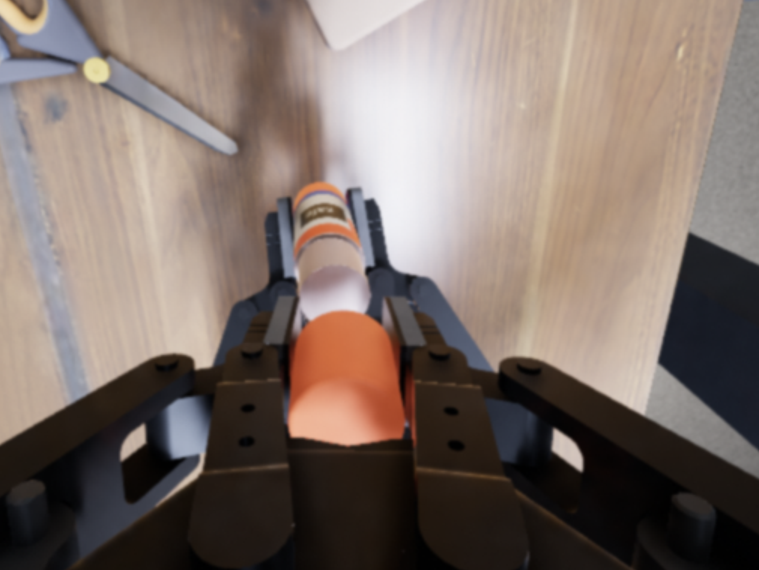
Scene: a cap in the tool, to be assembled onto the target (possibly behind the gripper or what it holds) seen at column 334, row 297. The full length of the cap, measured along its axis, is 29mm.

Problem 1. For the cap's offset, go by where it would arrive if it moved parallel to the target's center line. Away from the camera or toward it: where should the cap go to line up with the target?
Toward it

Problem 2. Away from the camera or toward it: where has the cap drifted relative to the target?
Away from it

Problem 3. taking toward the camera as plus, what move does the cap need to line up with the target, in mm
+2.2 mm

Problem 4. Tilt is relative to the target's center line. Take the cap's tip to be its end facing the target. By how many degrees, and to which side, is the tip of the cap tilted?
4° to the right

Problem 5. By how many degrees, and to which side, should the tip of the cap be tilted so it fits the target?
4° to the left
